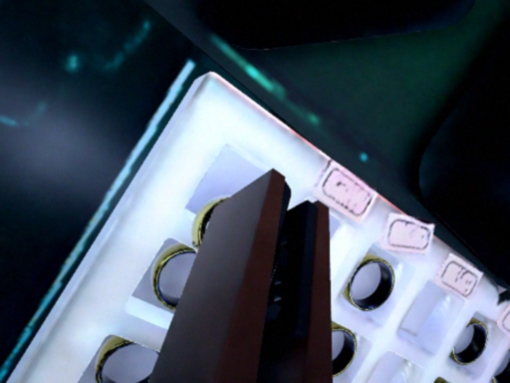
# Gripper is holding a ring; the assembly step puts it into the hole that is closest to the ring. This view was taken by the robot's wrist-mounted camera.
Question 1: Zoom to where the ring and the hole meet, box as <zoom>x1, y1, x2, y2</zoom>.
<zoom>60, 110, 310, 360</zoom>
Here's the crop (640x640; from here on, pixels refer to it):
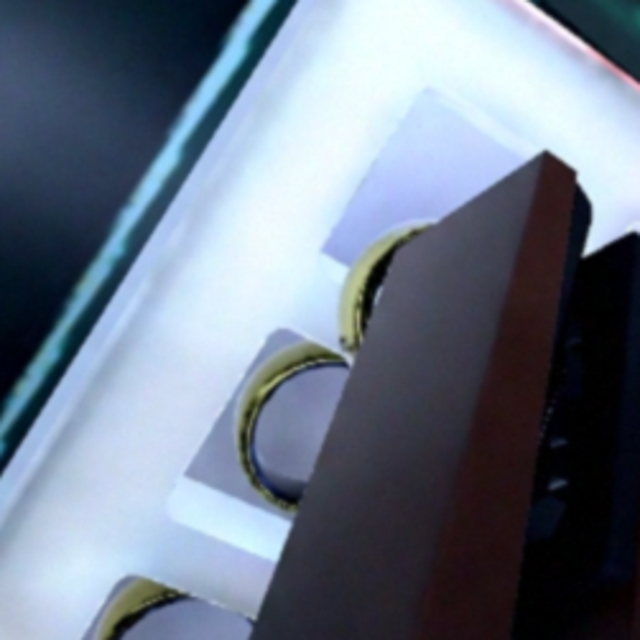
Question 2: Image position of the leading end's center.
(424, 310)
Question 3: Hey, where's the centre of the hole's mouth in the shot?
(457, 224)
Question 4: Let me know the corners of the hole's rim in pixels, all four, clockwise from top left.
(427, 78), (590, 187), (485, 360), (312, 265)
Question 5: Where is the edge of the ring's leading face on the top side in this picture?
(419, 218)
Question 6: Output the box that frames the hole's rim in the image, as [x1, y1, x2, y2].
[312, 78, 590, 360]
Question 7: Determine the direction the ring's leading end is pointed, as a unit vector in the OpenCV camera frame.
[-0.46, -0.06, 0.89]
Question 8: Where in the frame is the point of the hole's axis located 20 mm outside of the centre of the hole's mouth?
(511, 259)
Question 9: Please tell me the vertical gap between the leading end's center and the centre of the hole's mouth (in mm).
4
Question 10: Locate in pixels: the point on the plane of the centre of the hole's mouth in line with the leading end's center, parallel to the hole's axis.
(416, 302)
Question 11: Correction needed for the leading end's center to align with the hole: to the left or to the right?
right
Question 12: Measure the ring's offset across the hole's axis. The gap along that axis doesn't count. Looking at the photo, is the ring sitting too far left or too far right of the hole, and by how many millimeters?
Too far left, 6 mm
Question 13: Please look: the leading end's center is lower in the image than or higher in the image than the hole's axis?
lower
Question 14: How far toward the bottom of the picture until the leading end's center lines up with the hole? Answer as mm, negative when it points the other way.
-10
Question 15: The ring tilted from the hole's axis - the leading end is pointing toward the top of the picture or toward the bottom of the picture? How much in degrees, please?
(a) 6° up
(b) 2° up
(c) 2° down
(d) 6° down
d
